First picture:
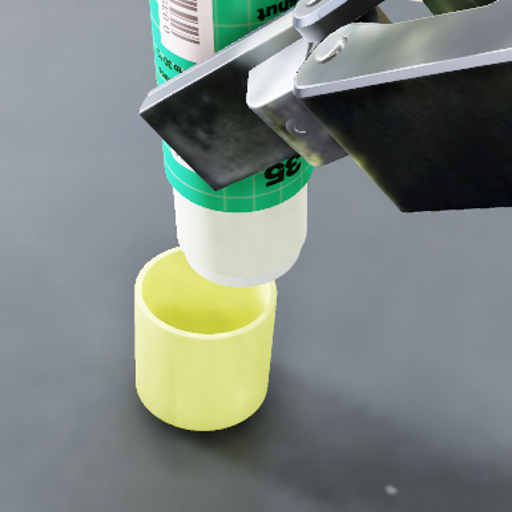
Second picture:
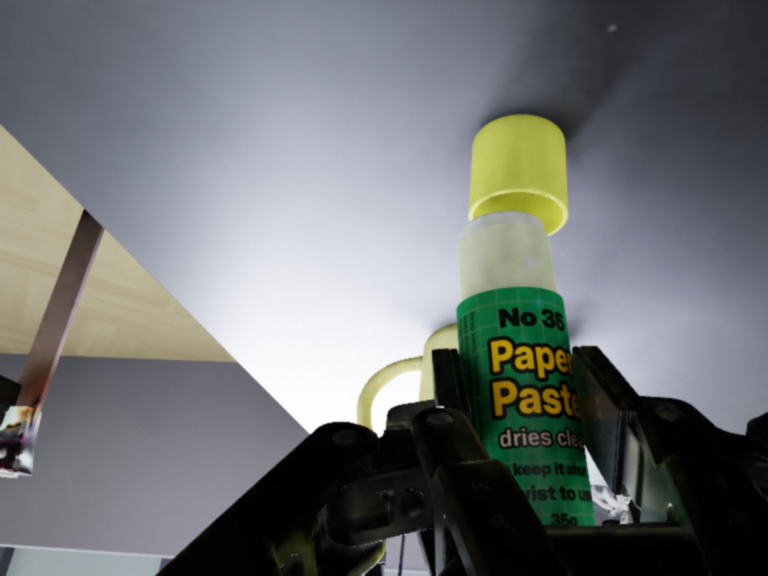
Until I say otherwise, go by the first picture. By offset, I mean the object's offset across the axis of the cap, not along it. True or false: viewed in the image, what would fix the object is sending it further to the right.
False
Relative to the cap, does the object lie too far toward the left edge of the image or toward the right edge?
It lies too far toward the right edge.
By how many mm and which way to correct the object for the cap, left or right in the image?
7.2 mm left
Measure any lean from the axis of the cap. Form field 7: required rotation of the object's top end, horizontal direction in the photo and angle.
Right, 4°
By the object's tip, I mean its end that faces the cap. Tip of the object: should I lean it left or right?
Left.
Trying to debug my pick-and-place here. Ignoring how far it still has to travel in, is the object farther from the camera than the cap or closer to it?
Farther
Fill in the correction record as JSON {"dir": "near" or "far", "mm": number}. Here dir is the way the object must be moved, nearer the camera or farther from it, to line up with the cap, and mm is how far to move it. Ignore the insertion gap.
{"dir": "near", "mm": 4.3}
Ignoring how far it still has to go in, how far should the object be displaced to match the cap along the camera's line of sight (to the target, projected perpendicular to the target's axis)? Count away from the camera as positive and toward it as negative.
-4.3 mm
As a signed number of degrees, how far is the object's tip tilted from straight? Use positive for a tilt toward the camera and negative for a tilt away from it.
-6°
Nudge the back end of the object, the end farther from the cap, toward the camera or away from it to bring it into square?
Away from it
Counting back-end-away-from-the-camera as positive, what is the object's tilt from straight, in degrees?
-6 degrees
